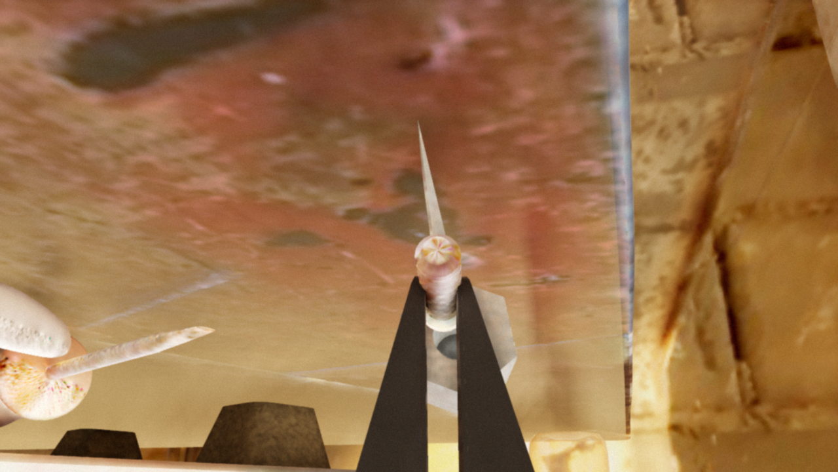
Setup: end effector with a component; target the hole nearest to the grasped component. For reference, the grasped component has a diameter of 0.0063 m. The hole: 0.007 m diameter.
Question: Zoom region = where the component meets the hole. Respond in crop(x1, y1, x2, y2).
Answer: crop(360, 190, 560, 390)
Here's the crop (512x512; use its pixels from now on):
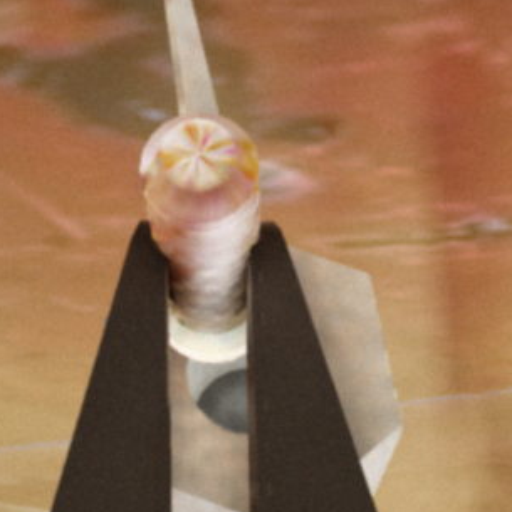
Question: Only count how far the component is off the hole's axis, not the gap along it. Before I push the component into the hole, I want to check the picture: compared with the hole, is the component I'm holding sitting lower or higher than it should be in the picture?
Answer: higher
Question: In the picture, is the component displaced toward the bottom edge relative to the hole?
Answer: No
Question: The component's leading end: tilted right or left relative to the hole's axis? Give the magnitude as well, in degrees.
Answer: 1 degree right
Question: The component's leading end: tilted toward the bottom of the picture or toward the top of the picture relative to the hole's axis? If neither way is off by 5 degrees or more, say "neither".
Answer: neither
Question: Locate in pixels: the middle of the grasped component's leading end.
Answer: [214, 311]
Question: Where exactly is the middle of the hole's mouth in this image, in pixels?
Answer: [250, 370]
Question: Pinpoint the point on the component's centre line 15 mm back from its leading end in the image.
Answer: [204, 221]
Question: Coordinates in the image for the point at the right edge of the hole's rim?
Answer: [315, 369]
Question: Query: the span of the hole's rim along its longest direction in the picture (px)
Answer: 130
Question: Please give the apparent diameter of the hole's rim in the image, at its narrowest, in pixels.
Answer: 125
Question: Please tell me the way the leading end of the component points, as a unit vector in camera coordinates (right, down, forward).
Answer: [0.06, 0.38, 0.92]
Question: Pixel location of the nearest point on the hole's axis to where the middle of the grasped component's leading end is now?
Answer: [251, 360]
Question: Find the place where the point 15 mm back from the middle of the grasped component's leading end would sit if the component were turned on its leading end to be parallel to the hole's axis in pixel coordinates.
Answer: [210, 224]
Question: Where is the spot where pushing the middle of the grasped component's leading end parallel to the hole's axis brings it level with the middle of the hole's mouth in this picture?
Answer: [214, 321]
